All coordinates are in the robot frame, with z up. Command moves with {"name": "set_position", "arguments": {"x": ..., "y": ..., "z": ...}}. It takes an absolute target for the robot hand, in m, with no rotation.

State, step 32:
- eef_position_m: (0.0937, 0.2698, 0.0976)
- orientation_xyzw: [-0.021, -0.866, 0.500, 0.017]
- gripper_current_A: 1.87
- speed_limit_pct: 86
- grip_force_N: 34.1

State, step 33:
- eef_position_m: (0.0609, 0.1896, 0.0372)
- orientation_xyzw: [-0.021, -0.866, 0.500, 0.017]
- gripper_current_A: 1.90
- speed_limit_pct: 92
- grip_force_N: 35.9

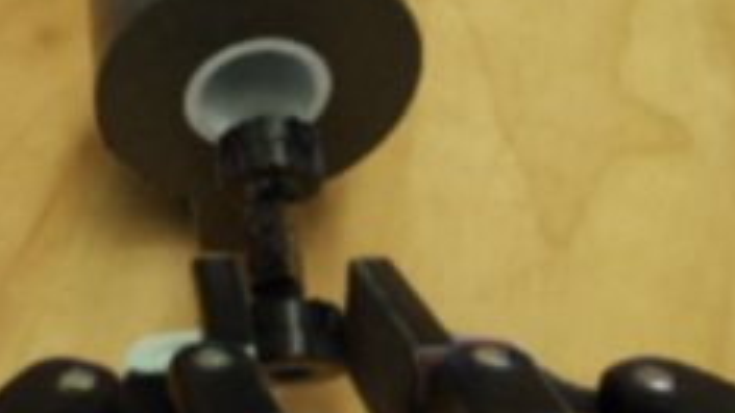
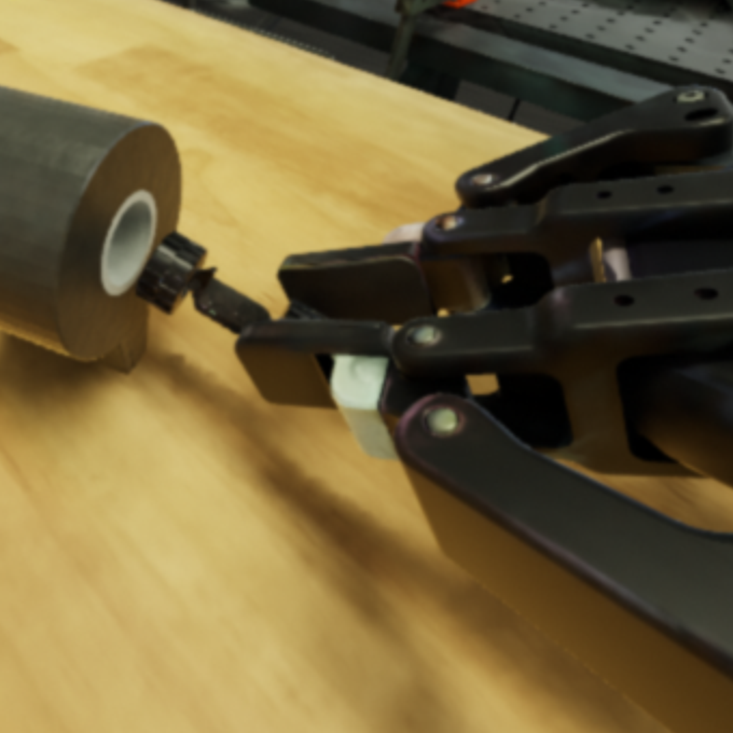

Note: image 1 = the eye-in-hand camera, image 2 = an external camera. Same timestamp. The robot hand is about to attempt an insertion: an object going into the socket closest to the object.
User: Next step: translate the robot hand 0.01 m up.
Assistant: {"name": "set_position", "arguments": {"x": 0.0609, "y": 0.1896, "z": 0.0472}}
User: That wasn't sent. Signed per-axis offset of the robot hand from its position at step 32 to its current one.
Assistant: (-0.0328, -0.0802, -0.0604)
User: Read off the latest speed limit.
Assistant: 92%
